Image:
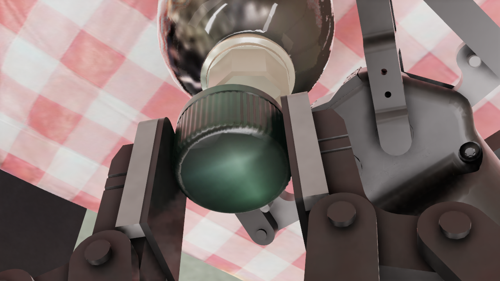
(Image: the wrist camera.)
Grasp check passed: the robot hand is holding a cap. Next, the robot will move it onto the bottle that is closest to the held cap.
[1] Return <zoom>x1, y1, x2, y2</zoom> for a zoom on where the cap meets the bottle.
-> <zoom>140, 10, 340, 210</zoom>
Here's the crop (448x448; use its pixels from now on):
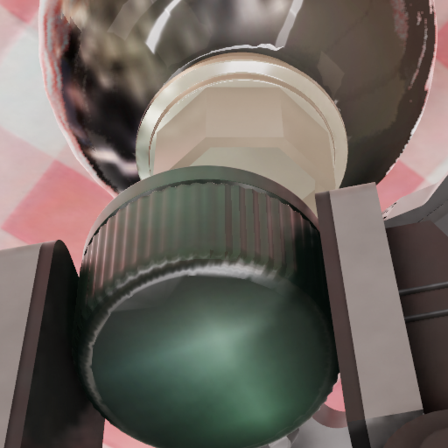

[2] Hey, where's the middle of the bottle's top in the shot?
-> [243, 216]

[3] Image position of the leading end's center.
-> [207, 270]

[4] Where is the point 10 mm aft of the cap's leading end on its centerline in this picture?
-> [207, 323]

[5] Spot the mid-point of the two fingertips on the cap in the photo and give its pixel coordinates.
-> [205, 314]

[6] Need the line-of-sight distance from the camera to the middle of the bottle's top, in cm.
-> 15.7 cm

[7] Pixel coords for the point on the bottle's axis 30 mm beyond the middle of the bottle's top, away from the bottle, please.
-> [247, 367]

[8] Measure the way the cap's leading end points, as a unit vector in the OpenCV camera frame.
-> [-0.02, -0.61, 0.79]

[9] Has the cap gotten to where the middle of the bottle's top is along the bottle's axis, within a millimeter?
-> no

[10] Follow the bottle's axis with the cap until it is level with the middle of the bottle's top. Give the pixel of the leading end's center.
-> [208, 217]

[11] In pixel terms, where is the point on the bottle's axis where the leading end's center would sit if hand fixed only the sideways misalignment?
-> [244, 268]

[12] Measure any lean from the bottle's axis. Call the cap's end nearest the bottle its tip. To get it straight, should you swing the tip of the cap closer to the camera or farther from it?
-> farther

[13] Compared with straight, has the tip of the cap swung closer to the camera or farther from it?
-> closer

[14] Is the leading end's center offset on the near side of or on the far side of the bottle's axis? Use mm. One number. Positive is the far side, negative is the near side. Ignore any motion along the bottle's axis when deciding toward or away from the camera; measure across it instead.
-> 0.2

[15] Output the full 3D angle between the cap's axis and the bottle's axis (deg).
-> 2°

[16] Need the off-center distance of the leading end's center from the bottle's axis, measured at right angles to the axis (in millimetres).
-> 4.4 mm
